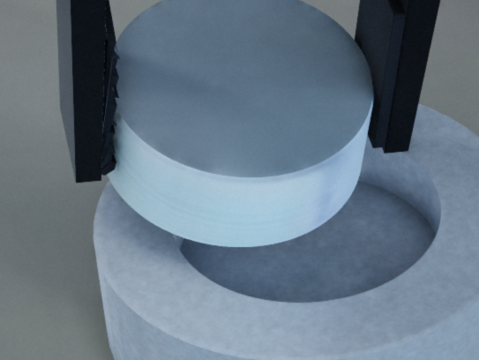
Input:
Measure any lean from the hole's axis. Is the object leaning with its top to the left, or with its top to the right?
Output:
Top to the right

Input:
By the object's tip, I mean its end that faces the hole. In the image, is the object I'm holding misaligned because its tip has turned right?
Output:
No

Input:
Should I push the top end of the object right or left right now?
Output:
Left

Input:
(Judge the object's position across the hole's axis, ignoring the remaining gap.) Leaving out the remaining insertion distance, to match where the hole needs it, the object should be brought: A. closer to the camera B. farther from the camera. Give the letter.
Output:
A

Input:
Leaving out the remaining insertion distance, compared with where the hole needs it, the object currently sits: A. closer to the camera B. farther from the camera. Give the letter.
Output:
B

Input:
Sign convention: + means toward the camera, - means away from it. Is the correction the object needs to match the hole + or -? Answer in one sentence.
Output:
The correction is +.

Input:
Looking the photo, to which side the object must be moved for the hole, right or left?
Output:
Right

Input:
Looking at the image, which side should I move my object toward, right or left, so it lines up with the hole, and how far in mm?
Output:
Right, 18 mm

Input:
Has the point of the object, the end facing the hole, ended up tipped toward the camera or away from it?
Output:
Away from it
